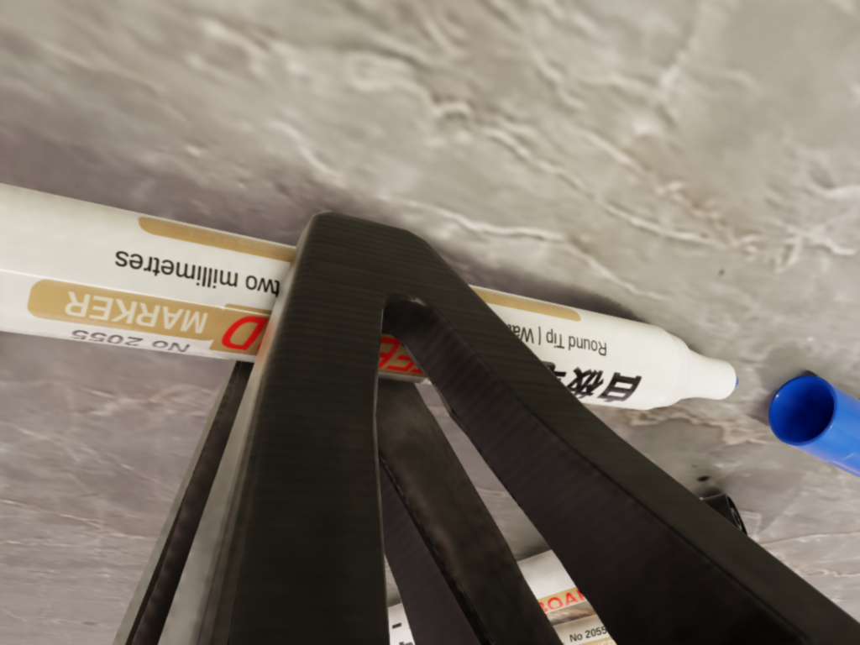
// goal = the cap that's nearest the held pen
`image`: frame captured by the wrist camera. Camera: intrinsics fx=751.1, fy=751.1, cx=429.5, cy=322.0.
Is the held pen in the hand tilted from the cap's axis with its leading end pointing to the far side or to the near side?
far side

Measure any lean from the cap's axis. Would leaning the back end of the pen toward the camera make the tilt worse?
Yes

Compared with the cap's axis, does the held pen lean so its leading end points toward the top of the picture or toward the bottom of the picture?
up

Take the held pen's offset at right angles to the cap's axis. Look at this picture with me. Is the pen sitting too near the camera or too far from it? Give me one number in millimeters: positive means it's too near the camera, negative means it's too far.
+1.8 mm

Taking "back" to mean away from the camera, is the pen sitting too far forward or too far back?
too far forward

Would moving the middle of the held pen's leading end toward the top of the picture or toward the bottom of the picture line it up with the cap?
up

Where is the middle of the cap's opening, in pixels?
x=801, y=409

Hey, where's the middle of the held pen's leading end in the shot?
x=736, y=382

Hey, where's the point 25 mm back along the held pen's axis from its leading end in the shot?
x=639, y=366

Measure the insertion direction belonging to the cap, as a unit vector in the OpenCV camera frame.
[0.82, 0.36, 0.44]

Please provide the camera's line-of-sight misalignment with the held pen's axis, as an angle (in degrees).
35°

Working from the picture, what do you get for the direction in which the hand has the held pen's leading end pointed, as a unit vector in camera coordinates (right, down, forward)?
[0.83, 0.15, 0.53]

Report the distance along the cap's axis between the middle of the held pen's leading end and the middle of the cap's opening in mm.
20.3 mm

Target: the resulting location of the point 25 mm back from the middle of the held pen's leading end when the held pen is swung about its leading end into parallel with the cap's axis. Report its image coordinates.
x=637, y=332

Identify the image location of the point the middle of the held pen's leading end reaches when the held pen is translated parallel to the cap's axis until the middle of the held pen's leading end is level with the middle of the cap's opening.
x=805, y=418
